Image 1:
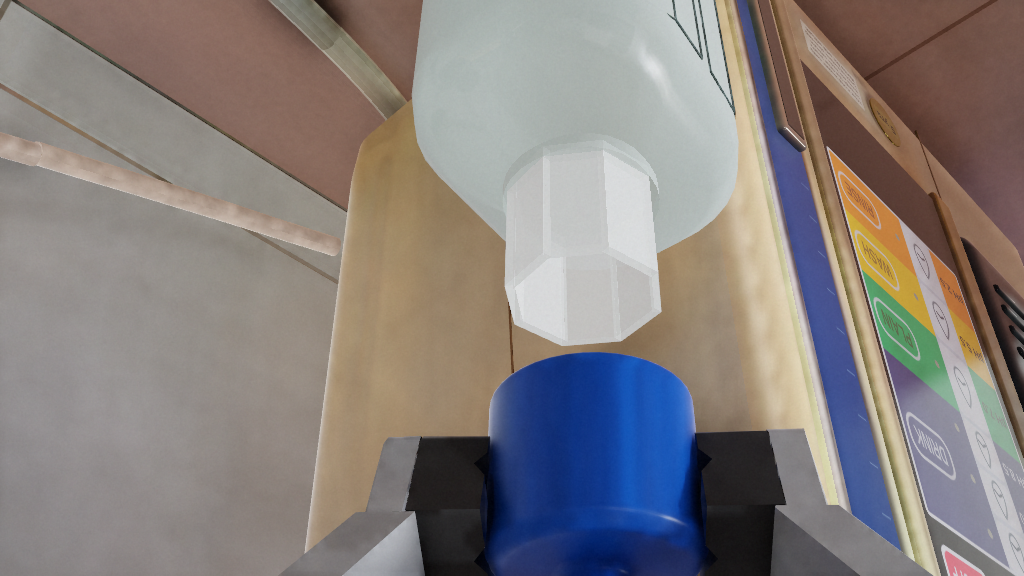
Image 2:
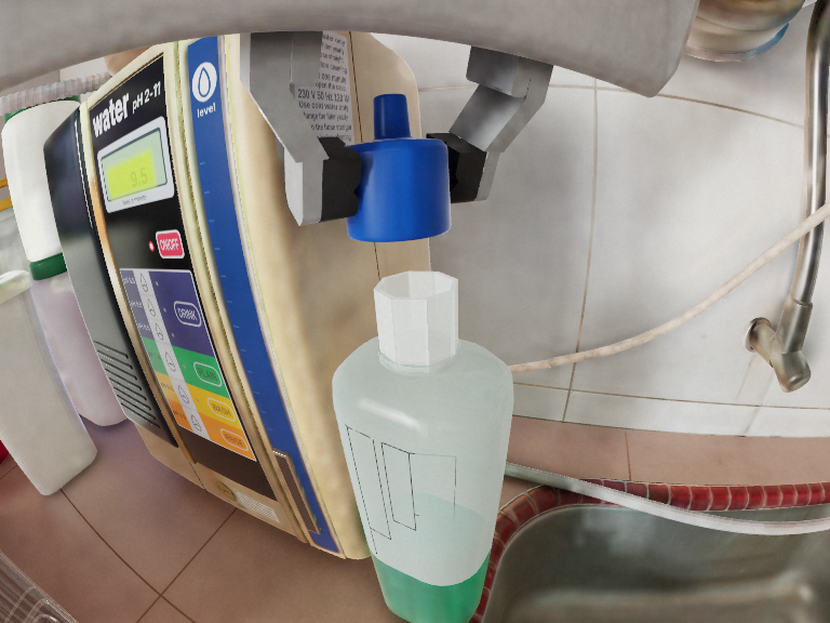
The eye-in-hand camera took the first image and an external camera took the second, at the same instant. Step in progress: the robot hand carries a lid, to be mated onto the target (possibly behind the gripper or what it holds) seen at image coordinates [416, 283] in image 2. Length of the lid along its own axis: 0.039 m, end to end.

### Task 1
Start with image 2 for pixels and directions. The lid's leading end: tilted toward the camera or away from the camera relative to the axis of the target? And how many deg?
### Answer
1° toward
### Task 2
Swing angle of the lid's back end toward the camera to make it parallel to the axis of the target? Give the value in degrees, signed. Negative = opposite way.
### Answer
+1
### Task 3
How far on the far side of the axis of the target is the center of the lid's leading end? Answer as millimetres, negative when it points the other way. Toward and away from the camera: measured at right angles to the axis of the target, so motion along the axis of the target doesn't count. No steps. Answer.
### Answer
+6.7
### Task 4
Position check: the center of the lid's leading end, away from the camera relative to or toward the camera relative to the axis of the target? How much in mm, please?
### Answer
6.7 mm away
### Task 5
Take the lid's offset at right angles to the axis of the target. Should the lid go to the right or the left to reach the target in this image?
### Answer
The right
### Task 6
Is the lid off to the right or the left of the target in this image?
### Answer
The left
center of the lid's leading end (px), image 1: (590, 406)
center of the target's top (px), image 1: (584, 299)
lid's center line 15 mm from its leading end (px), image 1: (593, 502)
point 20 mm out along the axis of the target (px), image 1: (588, 415)
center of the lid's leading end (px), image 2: (399, 231)
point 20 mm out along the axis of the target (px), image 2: (412, 212)
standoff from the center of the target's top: 13.7 mm
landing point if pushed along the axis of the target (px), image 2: (402, 276)
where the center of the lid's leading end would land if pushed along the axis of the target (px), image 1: (587, 330)
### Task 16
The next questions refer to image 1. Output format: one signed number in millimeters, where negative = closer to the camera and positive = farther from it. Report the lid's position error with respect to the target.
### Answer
7.7
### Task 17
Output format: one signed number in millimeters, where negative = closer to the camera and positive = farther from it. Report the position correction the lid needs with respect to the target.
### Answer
-7.7
